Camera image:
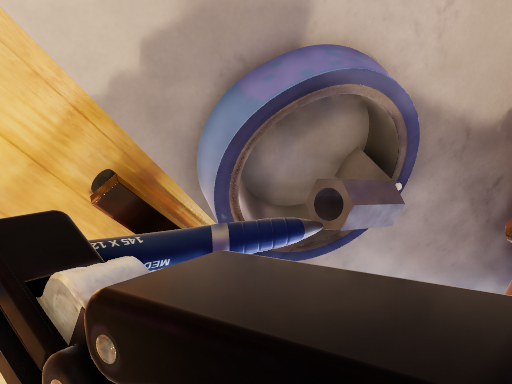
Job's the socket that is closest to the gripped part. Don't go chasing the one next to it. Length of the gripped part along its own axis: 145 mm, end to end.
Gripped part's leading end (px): (320, 225)
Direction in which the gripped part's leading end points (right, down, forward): [0.72, -0.05, 0.69]
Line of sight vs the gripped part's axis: 39 degrees
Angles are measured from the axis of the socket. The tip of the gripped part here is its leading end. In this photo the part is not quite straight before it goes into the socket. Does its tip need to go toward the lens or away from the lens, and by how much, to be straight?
Away from the lens, 4°
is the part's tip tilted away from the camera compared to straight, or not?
no
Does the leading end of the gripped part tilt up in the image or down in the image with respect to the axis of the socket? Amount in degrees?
Up, 3 degrees
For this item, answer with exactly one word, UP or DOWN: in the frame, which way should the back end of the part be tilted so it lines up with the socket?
UP
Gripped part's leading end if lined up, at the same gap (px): (324, 204)
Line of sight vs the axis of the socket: 34 degrees
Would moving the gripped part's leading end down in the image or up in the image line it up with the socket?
Up
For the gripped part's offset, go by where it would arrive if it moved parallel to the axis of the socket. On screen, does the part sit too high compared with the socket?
No
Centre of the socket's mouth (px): (328, 204)
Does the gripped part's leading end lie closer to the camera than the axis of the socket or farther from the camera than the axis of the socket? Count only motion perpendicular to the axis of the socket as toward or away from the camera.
Farther
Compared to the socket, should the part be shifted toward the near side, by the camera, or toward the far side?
Toward the near side, 2.4 mm.
